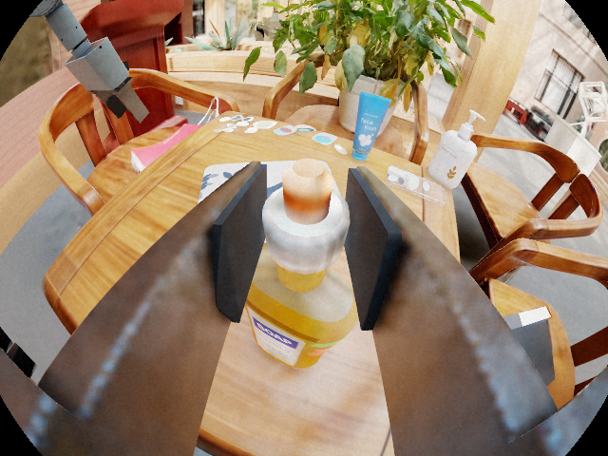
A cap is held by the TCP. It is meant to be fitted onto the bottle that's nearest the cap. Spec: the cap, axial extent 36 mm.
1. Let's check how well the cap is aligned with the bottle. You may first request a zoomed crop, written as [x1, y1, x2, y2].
[200, 120, 420, 340]
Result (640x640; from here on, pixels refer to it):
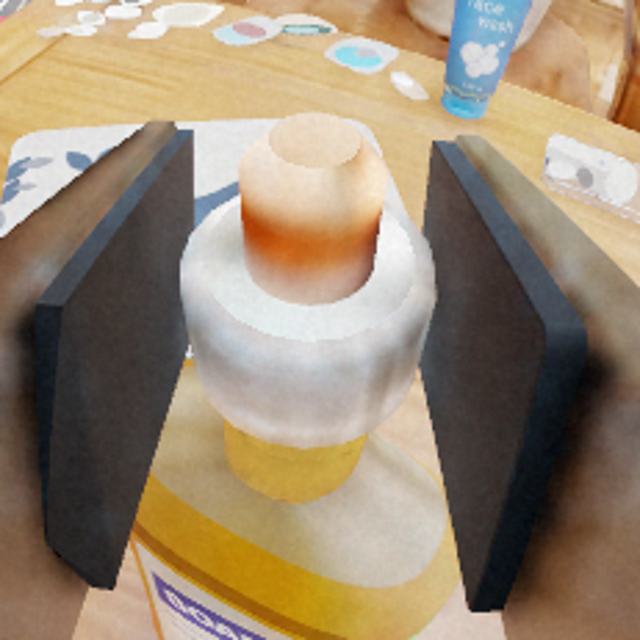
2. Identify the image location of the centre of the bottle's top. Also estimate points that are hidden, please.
(301, 394)
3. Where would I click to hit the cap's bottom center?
(305, 348)
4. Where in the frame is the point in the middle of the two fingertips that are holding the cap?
(310, 232)
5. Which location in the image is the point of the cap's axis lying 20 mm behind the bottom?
(309, 249)
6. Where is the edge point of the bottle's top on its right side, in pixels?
(376, 408)
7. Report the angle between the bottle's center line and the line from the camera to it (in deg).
34
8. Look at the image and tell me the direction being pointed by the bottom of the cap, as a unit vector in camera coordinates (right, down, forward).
[-0.02, 0.62, 0.79]
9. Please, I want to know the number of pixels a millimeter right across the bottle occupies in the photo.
6.1
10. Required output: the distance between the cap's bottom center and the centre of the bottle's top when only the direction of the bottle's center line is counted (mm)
19.4
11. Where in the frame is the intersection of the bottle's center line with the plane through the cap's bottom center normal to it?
(315, 320)
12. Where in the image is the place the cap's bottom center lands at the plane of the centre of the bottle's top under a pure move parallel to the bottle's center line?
(292, 420)
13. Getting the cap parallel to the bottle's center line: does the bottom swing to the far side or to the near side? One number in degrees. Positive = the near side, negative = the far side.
3
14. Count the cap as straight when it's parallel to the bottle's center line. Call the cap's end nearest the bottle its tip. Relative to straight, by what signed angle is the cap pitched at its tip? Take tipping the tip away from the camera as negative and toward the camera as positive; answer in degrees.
-3°
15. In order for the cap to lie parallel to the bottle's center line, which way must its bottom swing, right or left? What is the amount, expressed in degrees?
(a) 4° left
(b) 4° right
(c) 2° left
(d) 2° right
a
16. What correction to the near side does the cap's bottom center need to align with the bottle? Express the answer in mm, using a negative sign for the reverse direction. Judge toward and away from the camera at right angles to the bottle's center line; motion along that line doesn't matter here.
-5.3
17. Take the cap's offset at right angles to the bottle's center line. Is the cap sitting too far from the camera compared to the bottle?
No
